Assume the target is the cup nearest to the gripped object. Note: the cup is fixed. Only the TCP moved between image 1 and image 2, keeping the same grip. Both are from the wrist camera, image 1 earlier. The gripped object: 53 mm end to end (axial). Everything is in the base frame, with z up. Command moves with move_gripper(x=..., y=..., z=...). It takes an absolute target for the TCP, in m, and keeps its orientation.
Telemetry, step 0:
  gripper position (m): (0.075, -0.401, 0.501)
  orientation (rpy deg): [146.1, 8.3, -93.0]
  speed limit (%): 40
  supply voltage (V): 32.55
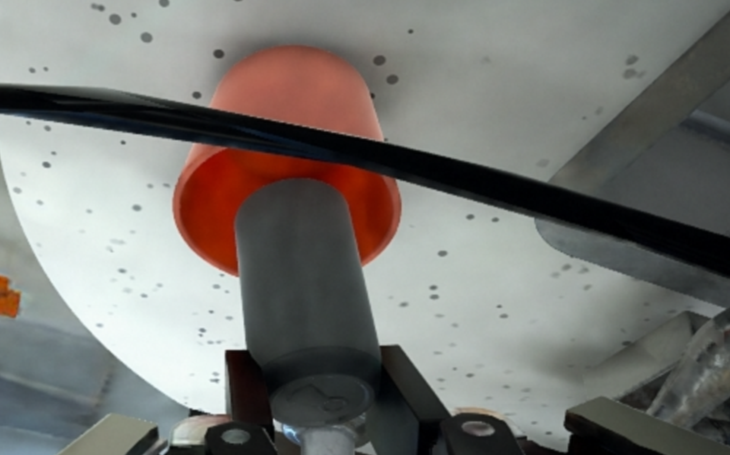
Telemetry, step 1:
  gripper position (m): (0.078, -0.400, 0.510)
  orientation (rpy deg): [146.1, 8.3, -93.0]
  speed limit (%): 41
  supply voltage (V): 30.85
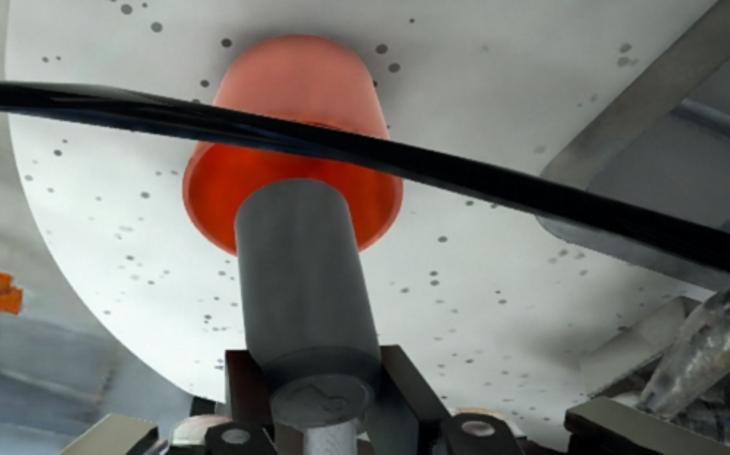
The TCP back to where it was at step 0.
move_gripper(x=0.075, y=-0.401, z=0.501)

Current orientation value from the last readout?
[146.1, 8.3, -93.0]
